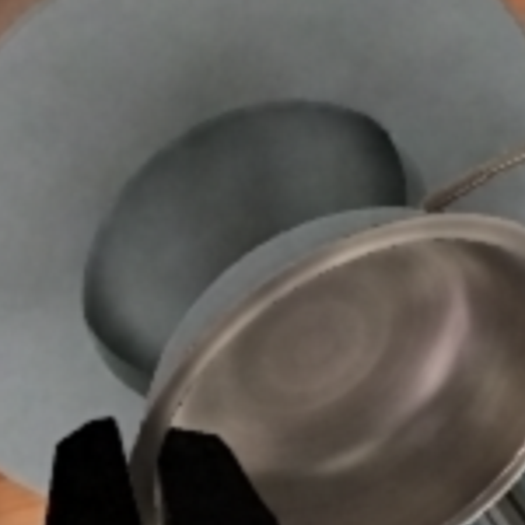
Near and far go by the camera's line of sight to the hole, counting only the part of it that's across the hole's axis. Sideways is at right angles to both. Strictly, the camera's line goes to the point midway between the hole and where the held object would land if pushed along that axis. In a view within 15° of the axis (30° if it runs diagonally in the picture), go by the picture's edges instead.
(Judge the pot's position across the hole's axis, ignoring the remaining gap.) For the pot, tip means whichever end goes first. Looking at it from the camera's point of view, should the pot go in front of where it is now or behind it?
front

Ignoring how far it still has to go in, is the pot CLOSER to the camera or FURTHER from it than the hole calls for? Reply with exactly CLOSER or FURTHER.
FURTHER

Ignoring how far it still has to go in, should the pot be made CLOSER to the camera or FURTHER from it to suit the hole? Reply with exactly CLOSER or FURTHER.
CLOSER
